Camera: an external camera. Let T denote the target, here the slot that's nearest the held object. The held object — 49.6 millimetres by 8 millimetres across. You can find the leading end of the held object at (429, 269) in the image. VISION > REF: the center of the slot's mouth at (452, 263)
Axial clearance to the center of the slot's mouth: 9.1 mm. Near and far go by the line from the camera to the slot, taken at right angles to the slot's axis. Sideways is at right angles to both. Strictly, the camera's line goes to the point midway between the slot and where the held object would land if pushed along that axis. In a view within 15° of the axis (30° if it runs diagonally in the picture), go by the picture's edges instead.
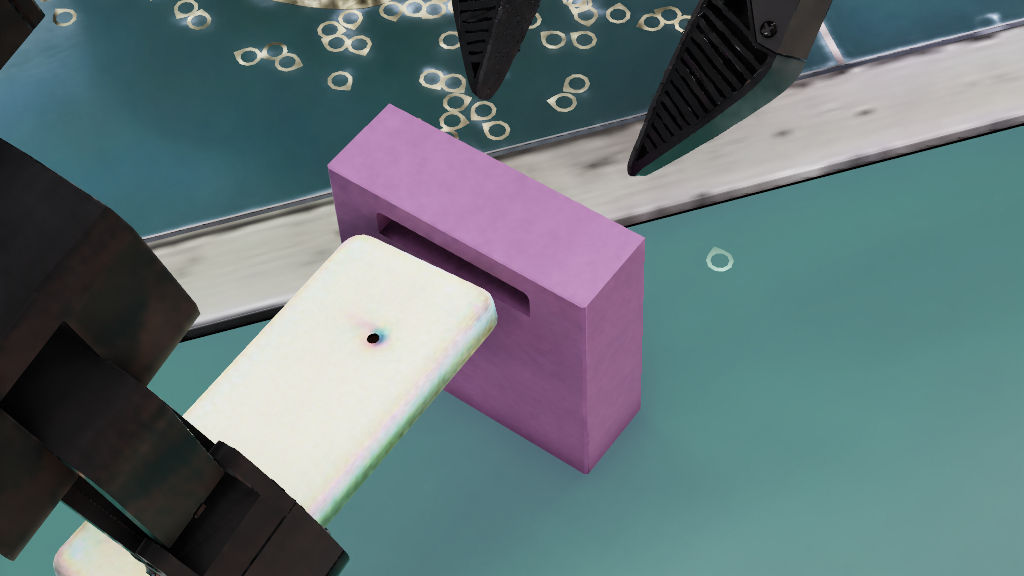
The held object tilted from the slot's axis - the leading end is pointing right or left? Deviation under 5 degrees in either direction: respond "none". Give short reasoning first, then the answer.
Leading end at (429, 269)
50 mm back along its center line: (310, 402)
If it were straight, that would be at (308, 399)
The difference has a component of 3.8 px right
At about 3.97 px/mm, that's 3.8 / 3.97 = 1.0 mm
Its rear end leans asin(1.0 / 50) = 1° that way, so its leading end points left
=> none
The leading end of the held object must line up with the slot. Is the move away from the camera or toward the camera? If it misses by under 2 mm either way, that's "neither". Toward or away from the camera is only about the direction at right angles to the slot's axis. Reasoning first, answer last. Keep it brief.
Leading end at (429, 269), slot at (452, 263)
Gap along the axis ≈ 9.1 mm
Pushed straight in, it lands at (450, 246)
Its miss has a component of 11.0 px toward the camera
Scale that way ≈ 1.72 px/mm
Offset = 11.0 / 1.72 = 6.4 mm
=> Away
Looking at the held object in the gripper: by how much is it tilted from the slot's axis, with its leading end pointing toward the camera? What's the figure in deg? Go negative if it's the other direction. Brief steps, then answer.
Leading end at (429, 269)
50 mm back along its center line: (310, 402)
If it were straight, that would be at (308, 399)
The difference has a component of 1.6 px away from the camera
At about 1.45 px/mm, that's 1.6 / 1.45 = 1.1 mm
Its rear end leans asin(1.1 / 50) = 1° that way, so its leading end points toward the camera
=> +1
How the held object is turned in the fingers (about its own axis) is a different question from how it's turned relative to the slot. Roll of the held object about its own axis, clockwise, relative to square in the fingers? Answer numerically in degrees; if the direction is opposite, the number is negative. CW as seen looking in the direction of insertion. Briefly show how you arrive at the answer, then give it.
Across its leading end, its midline runs from (364, 238) to (497, 301)
Square in the fingers, that would run from (362, 231) to (498, 307)
So it's rolled about 7° counterclockwise
=> -7
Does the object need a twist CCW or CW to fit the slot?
It needs a 7° twist CW.
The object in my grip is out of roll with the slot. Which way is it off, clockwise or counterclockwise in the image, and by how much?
Counterclockwise, by 7°.
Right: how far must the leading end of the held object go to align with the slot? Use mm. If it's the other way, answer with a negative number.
+3.4
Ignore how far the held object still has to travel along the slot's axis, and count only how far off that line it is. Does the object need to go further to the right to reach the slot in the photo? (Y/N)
Y
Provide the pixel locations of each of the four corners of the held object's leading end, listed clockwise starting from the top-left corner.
(360, 228), (495, 291), (500, 310), (367, 247)
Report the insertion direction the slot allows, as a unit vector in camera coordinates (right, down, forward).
[0.59, -0.66, 0.47]
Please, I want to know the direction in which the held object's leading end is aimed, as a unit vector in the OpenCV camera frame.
[0.58, -0.68, 0.45]
